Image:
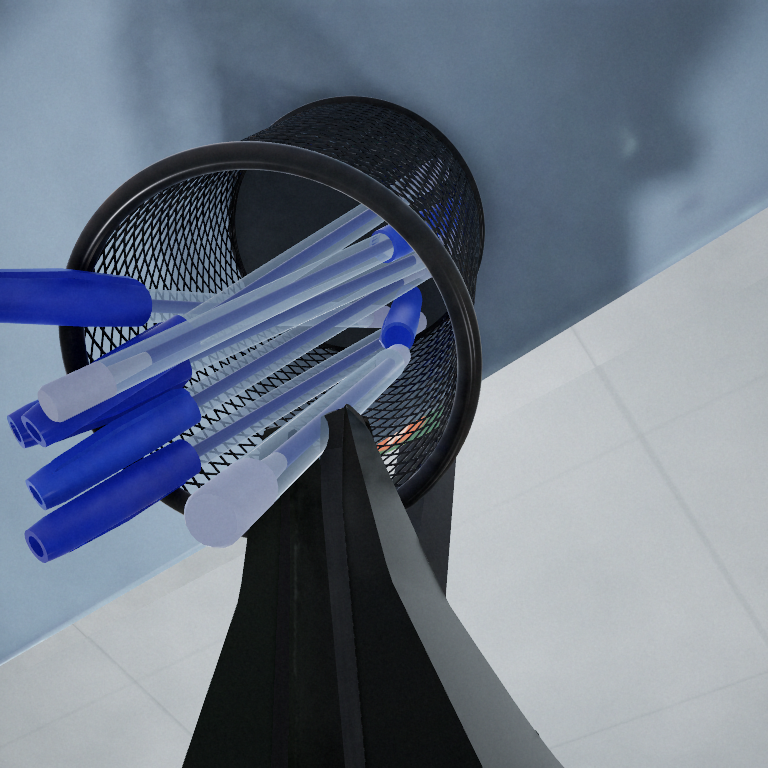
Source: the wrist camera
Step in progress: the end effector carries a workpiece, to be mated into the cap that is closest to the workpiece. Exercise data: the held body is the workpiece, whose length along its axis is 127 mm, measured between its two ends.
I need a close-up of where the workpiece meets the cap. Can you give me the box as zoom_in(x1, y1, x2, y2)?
zoom_in(360, 310, 470, 420)
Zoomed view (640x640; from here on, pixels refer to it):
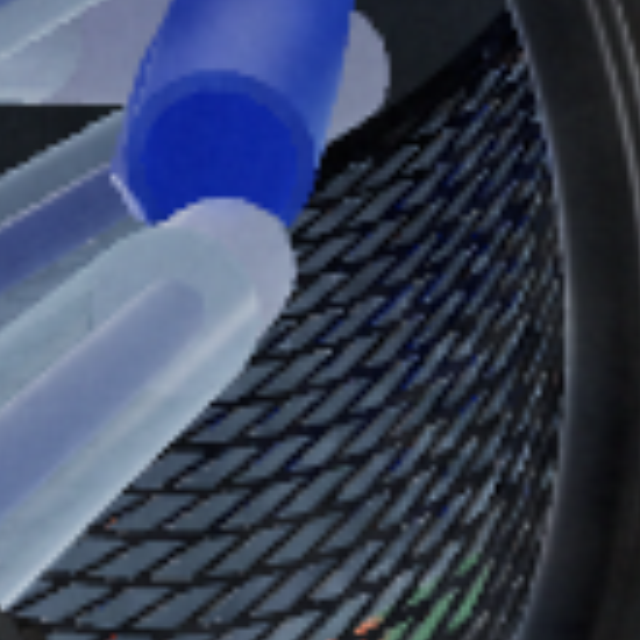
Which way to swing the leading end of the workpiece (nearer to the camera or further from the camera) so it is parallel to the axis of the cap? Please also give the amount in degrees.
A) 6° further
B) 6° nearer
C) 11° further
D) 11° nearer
D
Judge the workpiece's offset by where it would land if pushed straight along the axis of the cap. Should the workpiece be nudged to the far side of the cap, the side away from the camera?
No
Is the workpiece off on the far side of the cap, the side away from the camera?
Yes
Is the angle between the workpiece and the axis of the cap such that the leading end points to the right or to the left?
right
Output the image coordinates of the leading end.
[276, 222]
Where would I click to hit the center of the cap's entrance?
[219, 162]
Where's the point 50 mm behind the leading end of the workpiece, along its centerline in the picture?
[36, 432]
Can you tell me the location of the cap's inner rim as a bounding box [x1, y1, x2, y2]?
[142, 90, 297, 235]
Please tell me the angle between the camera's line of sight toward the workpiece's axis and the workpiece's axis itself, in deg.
14°
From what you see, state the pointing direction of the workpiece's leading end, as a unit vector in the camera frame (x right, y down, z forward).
[0.21, -0.20, 0.96]
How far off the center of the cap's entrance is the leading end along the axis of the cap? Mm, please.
3.3 mm
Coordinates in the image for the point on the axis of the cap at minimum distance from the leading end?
[212, 188]
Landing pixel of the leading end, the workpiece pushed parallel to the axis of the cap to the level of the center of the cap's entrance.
[282, 197]
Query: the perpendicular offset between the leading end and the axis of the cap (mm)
3.5 mm
